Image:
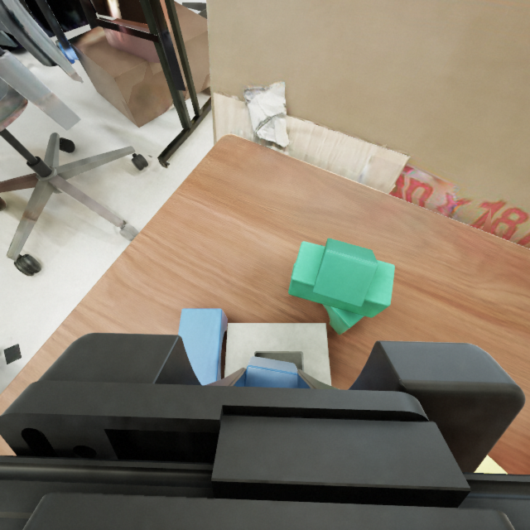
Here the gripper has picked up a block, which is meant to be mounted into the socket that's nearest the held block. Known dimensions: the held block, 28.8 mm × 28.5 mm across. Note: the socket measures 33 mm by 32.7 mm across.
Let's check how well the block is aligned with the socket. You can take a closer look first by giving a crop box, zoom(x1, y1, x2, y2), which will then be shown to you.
zoom(180, 300, 330, 450)
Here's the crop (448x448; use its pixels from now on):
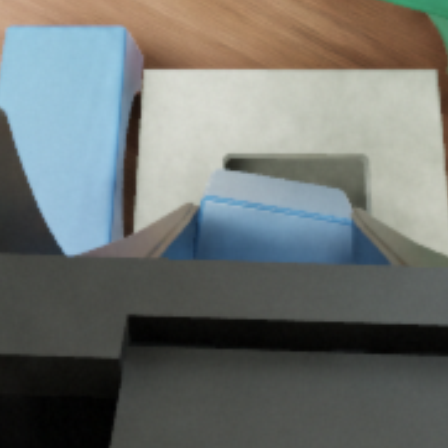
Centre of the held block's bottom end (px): [268, 247]
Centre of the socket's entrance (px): [297, 232]
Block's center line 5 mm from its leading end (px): [268, 254]
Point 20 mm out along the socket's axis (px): [301, 228]
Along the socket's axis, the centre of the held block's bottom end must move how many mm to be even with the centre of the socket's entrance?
Unclear from nearly end-on: about 0 to 11 mm. A look from the side would help.
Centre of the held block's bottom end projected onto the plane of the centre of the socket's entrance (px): [268, 248]
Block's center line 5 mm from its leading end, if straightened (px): [268, 247]
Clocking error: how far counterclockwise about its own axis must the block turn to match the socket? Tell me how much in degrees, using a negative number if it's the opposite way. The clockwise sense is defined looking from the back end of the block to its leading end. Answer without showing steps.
9
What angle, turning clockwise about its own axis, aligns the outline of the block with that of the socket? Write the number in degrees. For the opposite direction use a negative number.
-9
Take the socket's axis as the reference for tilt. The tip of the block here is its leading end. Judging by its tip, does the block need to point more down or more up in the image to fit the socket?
down
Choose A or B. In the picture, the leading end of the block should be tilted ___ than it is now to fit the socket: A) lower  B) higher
A
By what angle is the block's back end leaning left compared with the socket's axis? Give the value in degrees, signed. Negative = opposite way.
0
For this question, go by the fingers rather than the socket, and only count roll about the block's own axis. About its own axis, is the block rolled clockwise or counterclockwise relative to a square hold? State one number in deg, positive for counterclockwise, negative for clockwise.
-8
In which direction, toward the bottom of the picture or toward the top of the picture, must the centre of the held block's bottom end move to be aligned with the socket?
Up
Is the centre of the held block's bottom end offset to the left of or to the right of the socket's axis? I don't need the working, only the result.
Left
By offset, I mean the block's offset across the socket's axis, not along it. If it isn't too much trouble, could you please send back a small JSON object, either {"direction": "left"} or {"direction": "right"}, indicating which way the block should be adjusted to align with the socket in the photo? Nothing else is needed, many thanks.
{"direction": "right"}
